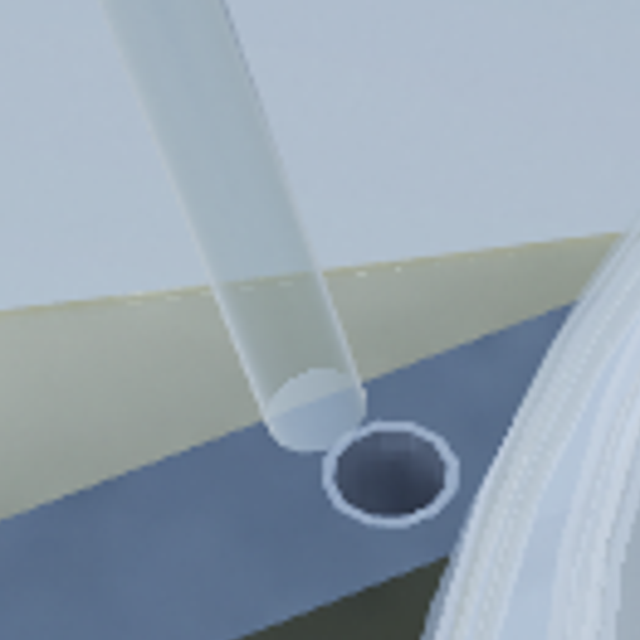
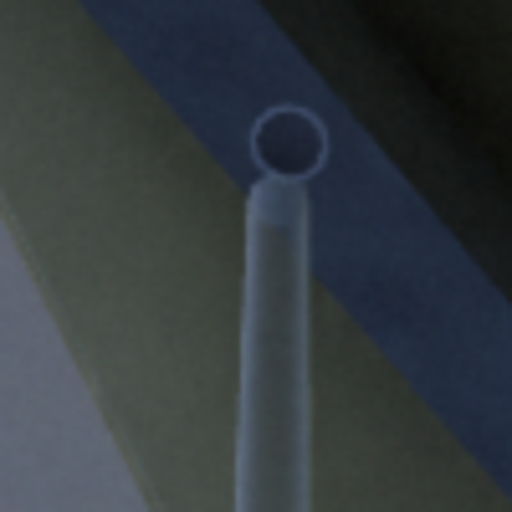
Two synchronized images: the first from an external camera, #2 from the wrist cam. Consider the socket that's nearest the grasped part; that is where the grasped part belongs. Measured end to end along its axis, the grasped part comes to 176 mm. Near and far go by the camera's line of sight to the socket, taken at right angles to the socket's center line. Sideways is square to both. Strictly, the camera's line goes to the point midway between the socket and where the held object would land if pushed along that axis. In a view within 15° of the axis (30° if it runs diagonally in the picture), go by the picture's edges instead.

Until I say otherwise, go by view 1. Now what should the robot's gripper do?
Swing the grasped part's back end 11 deg right and 5 deg to the far side, pivoting on its leading end. Shift the grasped part 4.3 mm right and 1.8 mm to the near side. Then slide it straight in.
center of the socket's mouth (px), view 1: (390, 473)
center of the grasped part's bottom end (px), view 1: (316, 410)
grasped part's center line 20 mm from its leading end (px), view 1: (238, 204)
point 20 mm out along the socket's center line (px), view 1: (389, 245)
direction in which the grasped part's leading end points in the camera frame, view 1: [0.23, 0.53, 0.82]
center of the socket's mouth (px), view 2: (289, 144)
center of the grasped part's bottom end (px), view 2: (278, 200)
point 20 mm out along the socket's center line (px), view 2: (259, 210)
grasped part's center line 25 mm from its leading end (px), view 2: (275, 334)
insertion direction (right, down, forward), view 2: [0.13, -0.48, 0.87]
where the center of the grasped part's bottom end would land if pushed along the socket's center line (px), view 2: (283, 187)
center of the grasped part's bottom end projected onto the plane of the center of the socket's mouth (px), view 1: (317, 451)
